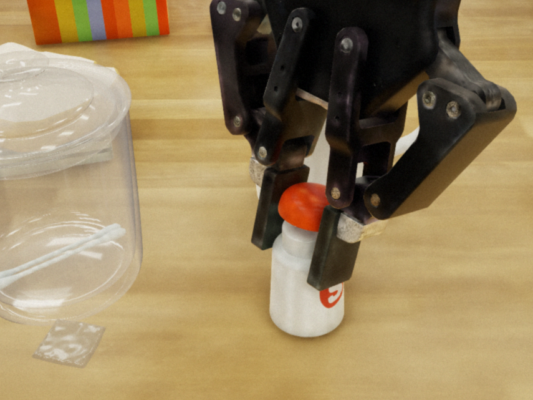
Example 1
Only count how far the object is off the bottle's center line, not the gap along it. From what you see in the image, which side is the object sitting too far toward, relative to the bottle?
The right
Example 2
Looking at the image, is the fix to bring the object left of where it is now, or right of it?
The fix is to bring it left.
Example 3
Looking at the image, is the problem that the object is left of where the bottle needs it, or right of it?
It's right of it.
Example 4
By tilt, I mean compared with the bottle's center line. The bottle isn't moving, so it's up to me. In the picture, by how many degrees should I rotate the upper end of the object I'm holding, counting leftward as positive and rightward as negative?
10.0°
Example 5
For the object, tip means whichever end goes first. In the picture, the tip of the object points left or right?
left
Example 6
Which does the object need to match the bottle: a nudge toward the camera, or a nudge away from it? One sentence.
It needs a nudge toward the camera.
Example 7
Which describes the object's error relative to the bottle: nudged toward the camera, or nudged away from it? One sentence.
It's nudged away from the camera.
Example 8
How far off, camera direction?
1.7 mm too far from the camera.
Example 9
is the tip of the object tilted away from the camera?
no
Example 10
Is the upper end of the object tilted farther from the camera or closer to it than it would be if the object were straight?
farther
